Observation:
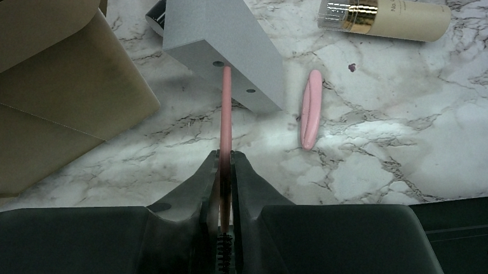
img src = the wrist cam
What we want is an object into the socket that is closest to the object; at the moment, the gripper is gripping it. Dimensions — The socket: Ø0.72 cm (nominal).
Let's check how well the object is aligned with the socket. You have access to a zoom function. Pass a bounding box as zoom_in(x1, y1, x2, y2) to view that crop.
zoom_in(180, 30, 280, 130)
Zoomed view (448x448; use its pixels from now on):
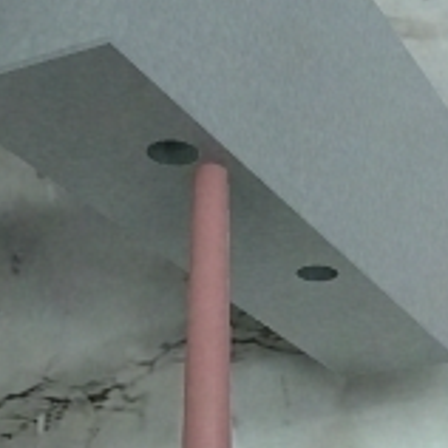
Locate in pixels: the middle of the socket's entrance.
[173, 153]
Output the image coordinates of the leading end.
[210, 168]
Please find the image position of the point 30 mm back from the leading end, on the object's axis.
[207, 378]
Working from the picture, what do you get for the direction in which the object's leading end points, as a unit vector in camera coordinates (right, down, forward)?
[0.00, -0.97, 0.22]
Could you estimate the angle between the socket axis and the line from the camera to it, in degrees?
62.8 degrees
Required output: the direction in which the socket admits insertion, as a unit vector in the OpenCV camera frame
[0.01, -0.98, 0.21]
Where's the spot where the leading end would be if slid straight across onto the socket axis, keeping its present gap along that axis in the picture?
[172, 160]
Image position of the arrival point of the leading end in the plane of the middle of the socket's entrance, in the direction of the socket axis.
[210, 161]
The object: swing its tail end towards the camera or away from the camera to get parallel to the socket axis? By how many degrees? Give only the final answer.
away, 0.8 degrees
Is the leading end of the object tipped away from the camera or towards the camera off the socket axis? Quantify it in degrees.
away, 0.8 degrees
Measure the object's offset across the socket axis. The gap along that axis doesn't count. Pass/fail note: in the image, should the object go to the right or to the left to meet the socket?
To the left
